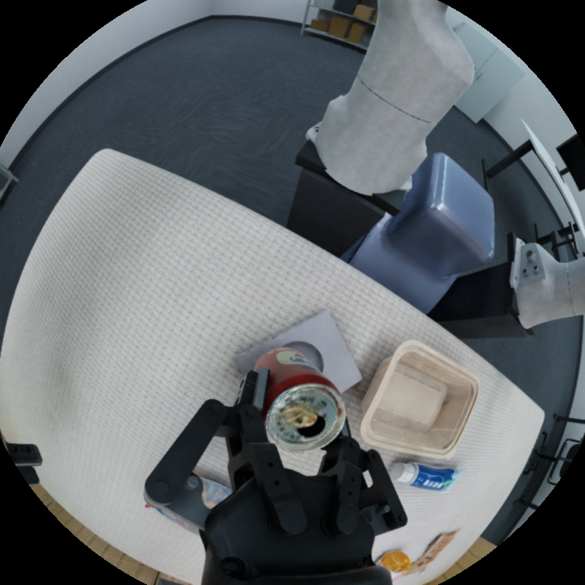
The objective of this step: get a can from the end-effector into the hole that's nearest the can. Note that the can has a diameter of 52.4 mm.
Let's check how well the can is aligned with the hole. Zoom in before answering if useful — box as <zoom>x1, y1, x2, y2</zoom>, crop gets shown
<zoom>200, 300, 350, 450</zoom>
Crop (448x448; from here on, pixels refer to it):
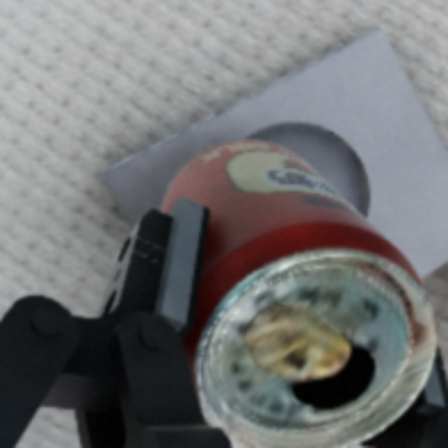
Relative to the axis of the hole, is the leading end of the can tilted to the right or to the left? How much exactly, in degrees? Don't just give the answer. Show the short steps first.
Leading end at (244, 219)
50 mm back along its center line: (280, 286)
If it were straight, that would be at (264, 259)
The difference has a component of 16.0 px to the right
At about 4.17 px/mm, that's 16.0 / 4.17 = 3.8 mm
Its back end leans asin(3.8 / 50) = 4° that way, so its leading end points to the left
=> 4° left
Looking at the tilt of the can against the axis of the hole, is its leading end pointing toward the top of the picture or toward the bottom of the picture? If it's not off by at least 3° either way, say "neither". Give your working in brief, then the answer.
Leading end at (244, 219)
50 mm back along its center line: (280, 286)
If it were straight, that would be at (264, 259)
The difference has a component of 28.0 px toward the bottom of the picture
At about 3.89 px/mm, that's 28.0 / 3.89 = 7.2 mm
Its back end leans asin(7.2 / 50) = 8° that way, so its leading end points toward the top of the picture
=> Up
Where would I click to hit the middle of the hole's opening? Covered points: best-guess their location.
(293, 200)
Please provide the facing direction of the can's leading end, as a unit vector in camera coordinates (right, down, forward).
[-0.21, 0.01, 0.98]
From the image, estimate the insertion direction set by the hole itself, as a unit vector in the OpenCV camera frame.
[-0.14, 0.16, 0.98]
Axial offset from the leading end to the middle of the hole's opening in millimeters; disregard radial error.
Unclear from nearly end-on: about 28 to 54 mm. A side view would settle it.
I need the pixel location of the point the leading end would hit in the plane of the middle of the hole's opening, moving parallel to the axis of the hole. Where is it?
(236, 201)
